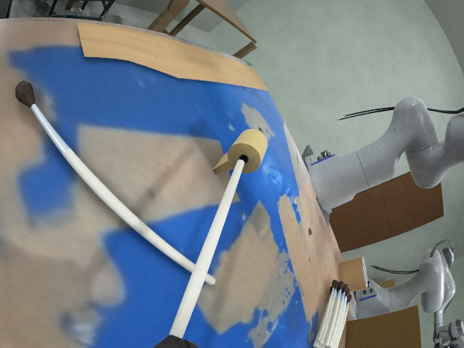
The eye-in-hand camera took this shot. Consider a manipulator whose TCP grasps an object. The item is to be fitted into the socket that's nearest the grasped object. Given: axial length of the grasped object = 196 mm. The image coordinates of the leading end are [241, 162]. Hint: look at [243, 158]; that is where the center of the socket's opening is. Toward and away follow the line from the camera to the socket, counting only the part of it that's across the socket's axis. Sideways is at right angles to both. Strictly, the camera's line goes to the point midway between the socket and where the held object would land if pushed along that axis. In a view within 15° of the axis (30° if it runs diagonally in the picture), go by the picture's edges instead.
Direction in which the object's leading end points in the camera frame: [0.23, -0.59, 0.78]
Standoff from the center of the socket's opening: 9.6 mm
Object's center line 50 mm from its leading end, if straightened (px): [219, 198]
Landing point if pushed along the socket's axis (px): [244, 156]
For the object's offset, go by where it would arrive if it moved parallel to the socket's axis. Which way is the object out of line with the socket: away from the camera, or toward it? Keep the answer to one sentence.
It is out of line toward the camera.
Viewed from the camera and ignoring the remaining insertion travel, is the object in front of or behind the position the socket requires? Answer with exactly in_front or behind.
in_front
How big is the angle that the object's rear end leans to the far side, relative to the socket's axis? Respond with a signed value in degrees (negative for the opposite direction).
1
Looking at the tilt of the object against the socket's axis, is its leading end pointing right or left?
Left
